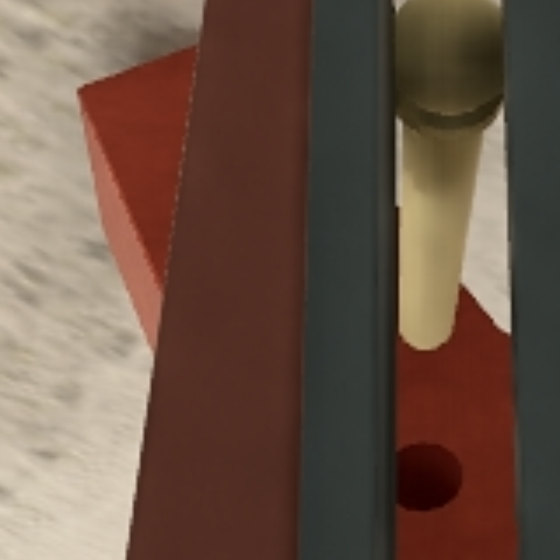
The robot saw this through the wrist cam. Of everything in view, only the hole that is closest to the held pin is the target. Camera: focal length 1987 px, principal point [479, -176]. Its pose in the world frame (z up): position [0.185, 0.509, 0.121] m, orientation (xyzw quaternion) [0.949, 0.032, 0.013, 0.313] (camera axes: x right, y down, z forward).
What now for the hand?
Swing the held pin's tail end 5° to the left and 5° further from the camera, pivoting on its leading end. Shift the held pin 0.6 mm to the left and 5.5 mm nearer to the camera. Then slide it straight in.

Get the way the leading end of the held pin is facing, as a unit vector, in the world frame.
[0.00, -1.00, -0.07]

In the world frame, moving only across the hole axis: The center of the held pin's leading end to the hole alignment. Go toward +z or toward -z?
+z

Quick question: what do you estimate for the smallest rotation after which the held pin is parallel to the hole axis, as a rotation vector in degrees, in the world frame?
[-4, 0, 5]

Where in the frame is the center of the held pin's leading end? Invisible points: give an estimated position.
[424, 334]

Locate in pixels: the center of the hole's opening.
[423, 476]

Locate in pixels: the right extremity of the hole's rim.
[463, 473]

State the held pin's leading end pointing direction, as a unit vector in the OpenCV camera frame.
[-0.07, 0.76, 0.65]

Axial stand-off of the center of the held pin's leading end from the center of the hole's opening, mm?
7.1 mm

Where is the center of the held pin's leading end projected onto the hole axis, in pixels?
[419, 406]

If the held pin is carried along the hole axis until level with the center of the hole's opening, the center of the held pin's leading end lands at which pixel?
[428, 404]
